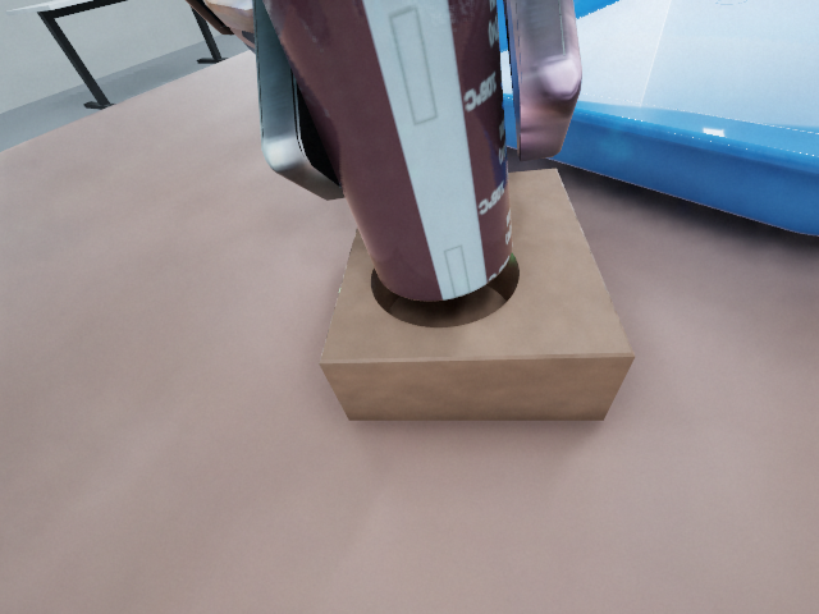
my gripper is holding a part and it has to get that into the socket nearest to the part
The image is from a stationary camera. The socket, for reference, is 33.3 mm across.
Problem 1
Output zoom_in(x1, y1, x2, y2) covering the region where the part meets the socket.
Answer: zoom_in(220, 30, 720, 530)
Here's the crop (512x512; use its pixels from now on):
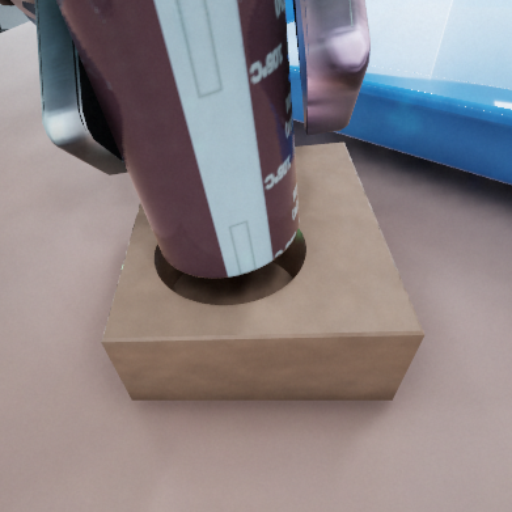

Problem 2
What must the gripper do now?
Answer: Tilt the part's top 6 deg right, pivoting on its bottom. Shift the part 0.0017 m to the near side. Then push it straight in.

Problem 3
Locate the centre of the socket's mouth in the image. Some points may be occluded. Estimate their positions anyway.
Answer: x=228, y=247

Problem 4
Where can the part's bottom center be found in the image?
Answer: x=227, y=229

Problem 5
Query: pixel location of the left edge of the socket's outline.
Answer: x=154, y=255

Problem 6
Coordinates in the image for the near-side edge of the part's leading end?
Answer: x=232, y=279

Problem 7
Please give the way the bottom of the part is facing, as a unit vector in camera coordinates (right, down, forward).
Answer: [0.25, 0.67, 0.70]

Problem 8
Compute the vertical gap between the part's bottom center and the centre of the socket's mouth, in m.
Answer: 0.0036

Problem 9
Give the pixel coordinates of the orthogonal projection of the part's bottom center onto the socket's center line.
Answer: x=226, y=235

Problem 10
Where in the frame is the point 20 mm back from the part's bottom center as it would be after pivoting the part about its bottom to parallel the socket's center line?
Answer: x=219, y=142

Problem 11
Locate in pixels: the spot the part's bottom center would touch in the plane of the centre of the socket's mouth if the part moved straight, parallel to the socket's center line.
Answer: x=228, y=242
